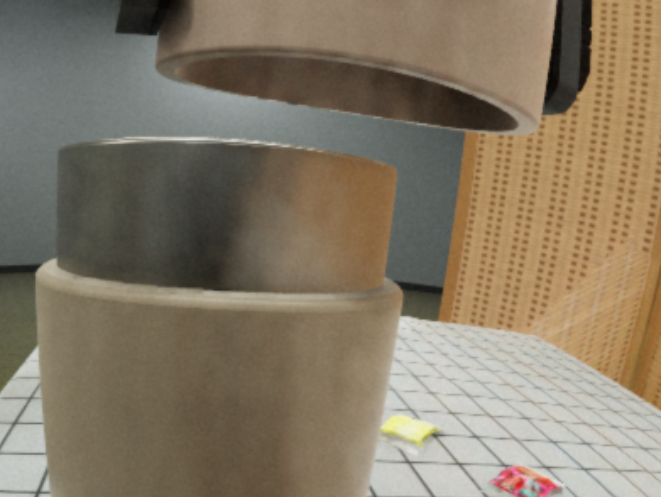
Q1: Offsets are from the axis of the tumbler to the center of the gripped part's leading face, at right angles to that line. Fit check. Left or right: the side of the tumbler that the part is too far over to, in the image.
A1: Right

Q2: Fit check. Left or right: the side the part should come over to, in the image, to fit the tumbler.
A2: Left

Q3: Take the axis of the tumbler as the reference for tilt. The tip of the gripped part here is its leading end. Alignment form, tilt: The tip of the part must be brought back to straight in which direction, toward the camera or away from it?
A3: The tip must be brought back 2° toward the camera.

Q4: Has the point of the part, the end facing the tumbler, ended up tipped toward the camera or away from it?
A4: Away from it

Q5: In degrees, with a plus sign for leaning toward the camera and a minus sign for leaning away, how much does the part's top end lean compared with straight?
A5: +2°

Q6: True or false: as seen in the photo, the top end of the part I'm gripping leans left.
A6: False

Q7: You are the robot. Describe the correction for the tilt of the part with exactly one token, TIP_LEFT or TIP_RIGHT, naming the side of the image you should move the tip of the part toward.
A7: TIP_RIGHT

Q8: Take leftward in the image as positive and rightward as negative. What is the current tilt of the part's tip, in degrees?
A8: 2°
